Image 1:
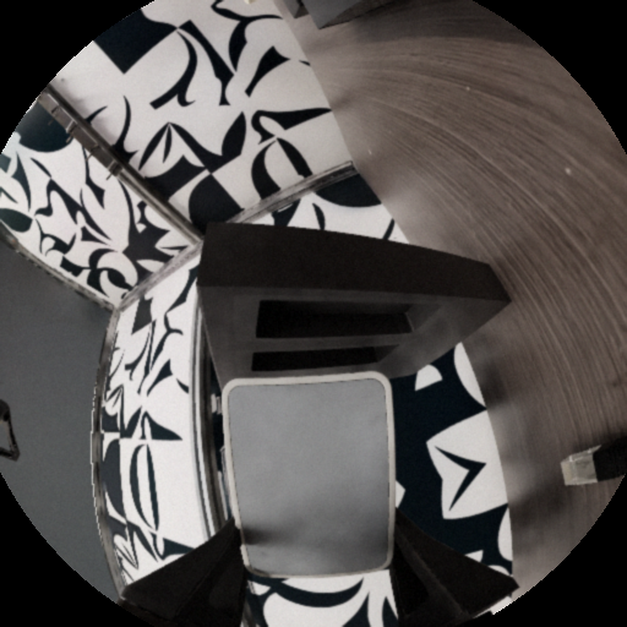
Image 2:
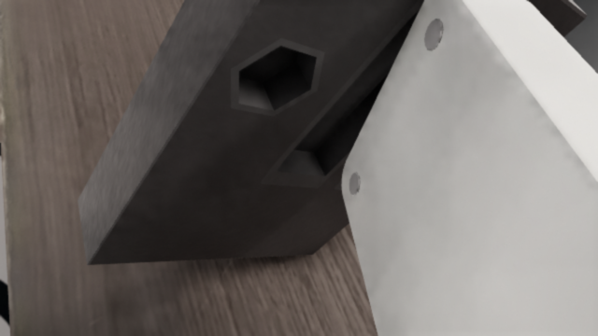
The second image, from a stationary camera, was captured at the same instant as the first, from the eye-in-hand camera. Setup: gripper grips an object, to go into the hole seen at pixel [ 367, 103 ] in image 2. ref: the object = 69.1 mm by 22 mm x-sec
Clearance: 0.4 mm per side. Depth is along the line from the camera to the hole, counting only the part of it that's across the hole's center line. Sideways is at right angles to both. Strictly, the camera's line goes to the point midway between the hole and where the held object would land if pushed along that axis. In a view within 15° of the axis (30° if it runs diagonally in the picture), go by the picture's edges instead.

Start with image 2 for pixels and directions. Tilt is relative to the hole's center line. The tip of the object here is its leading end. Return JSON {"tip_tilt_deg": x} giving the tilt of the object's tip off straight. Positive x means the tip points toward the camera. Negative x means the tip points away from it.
{"tip_tilt_deg": -16}
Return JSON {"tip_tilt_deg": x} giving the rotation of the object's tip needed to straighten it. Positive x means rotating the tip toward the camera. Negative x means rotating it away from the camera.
{"tip_tilt_deg": 16}
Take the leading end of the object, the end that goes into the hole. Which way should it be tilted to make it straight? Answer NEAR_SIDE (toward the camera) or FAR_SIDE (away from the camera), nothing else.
NEAR_SIDE
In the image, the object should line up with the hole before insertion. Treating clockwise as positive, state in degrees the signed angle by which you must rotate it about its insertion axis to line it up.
+18°
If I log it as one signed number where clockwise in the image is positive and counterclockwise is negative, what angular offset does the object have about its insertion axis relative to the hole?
-18°
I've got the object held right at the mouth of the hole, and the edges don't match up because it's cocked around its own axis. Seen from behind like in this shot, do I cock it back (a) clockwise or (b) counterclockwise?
a
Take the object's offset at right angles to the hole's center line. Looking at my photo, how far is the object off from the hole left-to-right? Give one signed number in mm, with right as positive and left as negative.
+12 mm
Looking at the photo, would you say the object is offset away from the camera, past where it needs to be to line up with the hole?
No
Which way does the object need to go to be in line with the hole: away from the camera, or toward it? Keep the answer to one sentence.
It needs to go away from the camera.
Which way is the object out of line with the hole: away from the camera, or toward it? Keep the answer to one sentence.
It is out of line toward the camera.
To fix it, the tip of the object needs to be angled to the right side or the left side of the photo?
It needs to be angled to the left side.
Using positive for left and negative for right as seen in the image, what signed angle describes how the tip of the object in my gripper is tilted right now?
-6°
